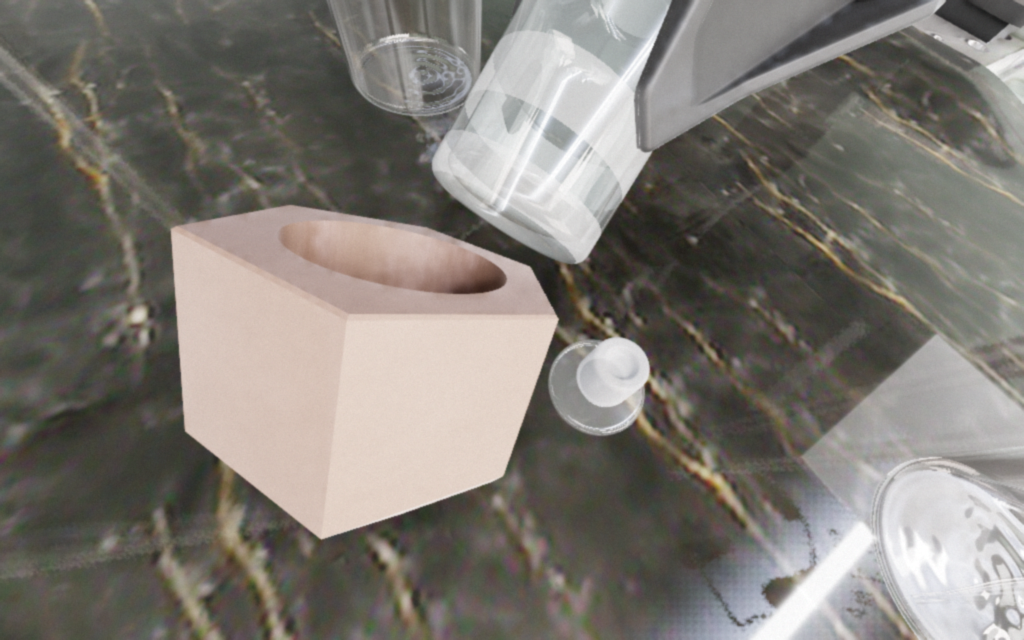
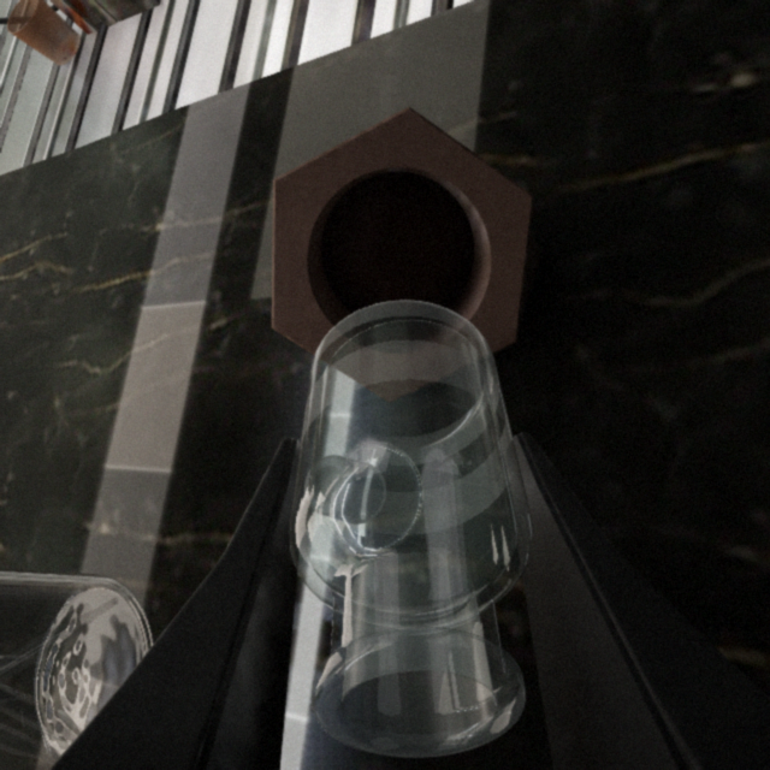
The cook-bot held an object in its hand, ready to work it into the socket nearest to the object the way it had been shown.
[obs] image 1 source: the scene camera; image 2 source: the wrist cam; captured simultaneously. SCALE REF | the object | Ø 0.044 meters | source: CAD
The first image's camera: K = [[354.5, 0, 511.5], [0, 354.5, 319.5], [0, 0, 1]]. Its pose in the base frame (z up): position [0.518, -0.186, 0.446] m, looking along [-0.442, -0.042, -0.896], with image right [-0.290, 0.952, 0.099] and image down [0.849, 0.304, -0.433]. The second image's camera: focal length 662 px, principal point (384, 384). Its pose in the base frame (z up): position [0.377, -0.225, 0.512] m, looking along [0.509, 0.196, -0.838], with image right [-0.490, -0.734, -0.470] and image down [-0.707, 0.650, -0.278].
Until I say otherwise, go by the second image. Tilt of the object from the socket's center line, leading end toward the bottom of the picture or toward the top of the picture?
Up
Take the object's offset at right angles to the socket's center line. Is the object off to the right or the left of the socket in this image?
The right
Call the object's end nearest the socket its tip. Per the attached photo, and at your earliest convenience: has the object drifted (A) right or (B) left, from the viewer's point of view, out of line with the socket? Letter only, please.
A
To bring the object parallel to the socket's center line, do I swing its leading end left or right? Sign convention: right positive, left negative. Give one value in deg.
1
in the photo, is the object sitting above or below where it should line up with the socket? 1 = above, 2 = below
2
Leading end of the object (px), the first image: (504, 223)
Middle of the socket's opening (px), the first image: (404, 252)
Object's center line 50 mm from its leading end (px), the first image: (612, 42)
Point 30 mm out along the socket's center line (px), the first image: (431, 93)
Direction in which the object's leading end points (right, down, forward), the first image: [-0.52, 0.85, 0.07]
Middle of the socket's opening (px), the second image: (399, 264)
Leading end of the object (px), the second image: (402, 373)
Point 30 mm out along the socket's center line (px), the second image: (400, 279)
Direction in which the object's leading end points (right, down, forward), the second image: [-0.01, -0.62, 0.79]
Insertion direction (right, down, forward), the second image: [0.01, -0.28, 0.96]
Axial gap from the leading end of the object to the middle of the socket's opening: 9.7 mm
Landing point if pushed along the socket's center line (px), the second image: (402, 363)
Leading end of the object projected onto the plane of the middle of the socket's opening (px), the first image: (495, 260)
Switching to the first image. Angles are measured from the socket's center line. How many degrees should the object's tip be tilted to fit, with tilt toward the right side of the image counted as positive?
18°
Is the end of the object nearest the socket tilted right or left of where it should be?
left
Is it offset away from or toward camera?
Away
